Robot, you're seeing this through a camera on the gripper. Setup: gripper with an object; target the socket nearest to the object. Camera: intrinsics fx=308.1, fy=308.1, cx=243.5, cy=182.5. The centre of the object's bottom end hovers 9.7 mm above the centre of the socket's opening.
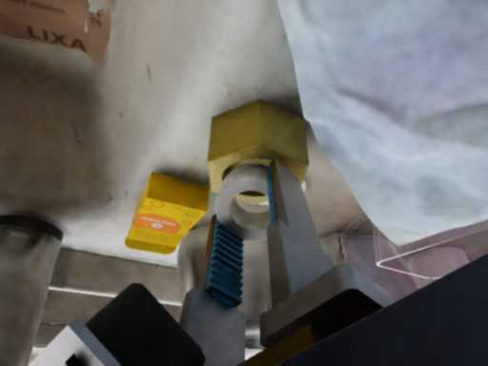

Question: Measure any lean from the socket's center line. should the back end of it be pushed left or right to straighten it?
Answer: right
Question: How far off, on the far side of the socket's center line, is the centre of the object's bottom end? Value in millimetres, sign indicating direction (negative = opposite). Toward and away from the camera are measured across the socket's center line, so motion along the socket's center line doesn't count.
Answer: 0
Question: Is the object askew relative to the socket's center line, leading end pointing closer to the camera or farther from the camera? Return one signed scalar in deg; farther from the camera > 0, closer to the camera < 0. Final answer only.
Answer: +31
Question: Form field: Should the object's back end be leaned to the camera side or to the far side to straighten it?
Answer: The back end should be leaned 31° to the far side.
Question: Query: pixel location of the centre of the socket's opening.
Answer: (256, 179)
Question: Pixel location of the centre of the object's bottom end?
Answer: (255, 195)
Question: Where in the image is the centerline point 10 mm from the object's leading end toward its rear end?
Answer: (253, 204)
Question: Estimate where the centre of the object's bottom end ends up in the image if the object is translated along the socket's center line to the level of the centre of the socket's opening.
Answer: (255, 179)
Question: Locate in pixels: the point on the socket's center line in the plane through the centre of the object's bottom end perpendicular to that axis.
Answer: (256, 194)
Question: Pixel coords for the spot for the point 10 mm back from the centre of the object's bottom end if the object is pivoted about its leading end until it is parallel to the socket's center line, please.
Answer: (255, 212)
